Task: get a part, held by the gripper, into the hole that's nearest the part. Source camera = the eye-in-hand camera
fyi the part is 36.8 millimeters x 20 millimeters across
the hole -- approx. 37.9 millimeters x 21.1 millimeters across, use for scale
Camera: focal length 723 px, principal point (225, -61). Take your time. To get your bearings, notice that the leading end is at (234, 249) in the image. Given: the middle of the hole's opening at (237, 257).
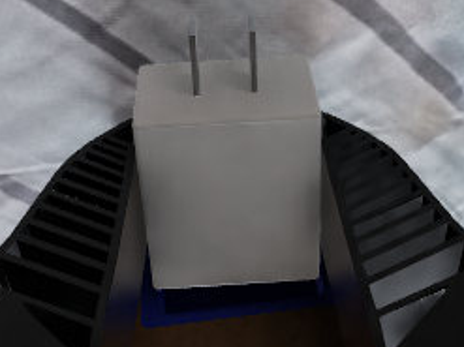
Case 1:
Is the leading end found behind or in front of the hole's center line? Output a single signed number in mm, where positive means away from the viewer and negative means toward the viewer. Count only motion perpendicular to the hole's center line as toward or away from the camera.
0
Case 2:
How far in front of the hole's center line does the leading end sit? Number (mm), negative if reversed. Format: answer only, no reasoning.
0
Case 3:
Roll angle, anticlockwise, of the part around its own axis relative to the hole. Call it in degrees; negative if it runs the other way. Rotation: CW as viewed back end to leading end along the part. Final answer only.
-3
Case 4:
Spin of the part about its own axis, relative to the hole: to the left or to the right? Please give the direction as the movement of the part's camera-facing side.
left
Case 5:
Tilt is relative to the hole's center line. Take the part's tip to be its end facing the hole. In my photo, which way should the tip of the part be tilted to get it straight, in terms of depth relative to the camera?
Away from the camera
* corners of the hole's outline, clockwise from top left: (156, 223), (308, 205), (325, 294), (159, 315)
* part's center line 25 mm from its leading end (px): (230, 168)
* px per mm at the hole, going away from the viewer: 4.3
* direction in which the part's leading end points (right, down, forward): [0.05, 0.90, 0.44]
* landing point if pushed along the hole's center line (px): (235, 257)
